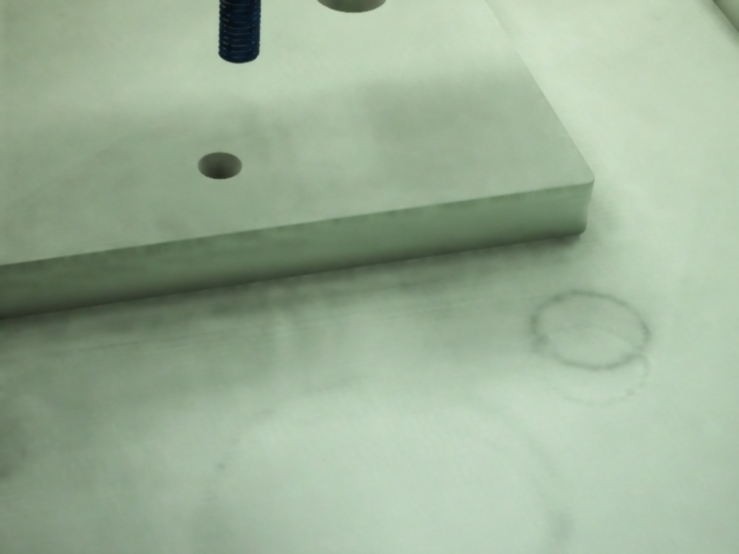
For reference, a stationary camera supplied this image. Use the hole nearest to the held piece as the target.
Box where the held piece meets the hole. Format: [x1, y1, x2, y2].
[110, 0, 440, 330]
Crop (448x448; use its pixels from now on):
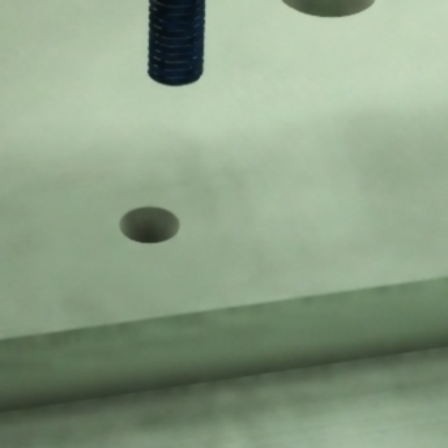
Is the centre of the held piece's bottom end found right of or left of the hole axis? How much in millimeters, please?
right, 3.7 mm
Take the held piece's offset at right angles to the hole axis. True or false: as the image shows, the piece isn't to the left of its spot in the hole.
True
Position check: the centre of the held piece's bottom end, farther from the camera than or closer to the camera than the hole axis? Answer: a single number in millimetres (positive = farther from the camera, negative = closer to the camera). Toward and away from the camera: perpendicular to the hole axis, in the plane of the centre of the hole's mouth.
-1.4
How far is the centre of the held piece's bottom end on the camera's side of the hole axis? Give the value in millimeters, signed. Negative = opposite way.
1.4
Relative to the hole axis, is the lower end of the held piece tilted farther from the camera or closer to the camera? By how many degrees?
closer, 2°
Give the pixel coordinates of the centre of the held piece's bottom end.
(175, 73)
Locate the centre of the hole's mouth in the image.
(149, 224)
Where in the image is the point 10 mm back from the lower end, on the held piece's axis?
(177, 11)
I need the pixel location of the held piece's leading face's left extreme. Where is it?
(147, 72)
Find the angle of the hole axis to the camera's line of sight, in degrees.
53°
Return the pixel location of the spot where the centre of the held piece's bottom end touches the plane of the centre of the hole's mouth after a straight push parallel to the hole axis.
(174, 230)
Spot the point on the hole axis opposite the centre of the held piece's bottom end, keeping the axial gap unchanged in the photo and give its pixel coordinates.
(149, 67)
